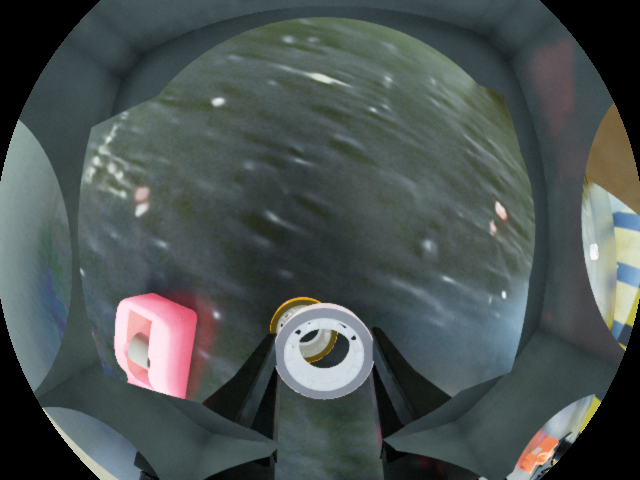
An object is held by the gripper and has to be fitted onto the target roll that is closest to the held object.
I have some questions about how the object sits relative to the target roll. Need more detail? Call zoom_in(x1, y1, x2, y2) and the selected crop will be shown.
zoom_in(230, 240, 380, 390)
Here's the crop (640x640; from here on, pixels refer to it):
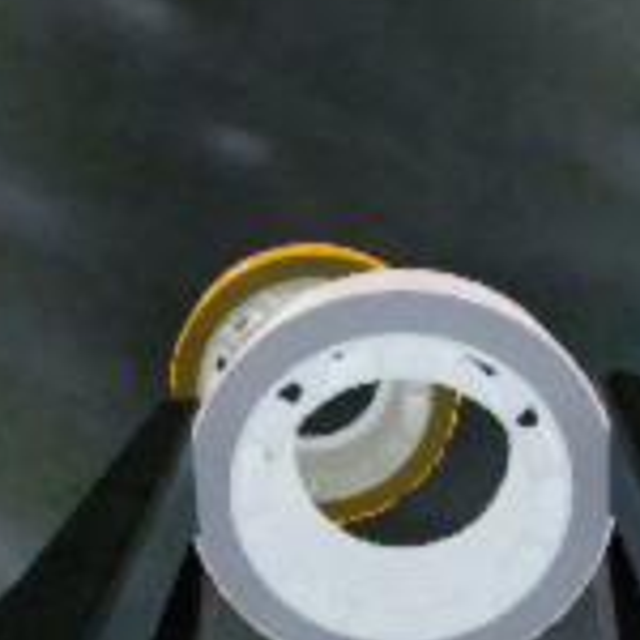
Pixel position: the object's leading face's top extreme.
(402, 268)
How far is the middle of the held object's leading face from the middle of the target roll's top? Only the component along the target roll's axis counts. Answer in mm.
Unclear when looking along the axis: about 17 to 32 mm. A look from the side would help.
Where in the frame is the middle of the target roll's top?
(316, 393)
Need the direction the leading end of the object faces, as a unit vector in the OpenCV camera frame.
[0.03, 0.18, 0.98]
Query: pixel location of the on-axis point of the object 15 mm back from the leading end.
(401, 490)
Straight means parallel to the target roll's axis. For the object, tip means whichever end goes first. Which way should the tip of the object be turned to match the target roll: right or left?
Left
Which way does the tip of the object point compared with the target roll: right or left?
Right
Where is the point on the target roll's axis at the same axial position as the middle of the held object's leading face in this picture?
(327, 450)
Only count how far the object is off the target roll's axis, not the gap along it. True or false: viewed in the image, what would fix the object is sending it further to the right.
False
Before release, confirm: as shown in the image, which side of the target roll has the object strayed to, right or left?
Right
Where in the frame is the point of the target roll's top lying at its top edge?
(315, 249)
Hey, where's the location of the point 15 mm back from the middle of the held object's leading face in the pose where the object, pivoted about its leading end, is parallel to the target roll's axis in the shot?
(421, 491)
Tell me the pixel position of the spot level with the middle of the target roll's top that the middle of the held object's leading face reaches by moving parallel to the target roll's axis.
(375, 394)
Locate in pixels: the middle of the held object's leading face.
(402, 450)
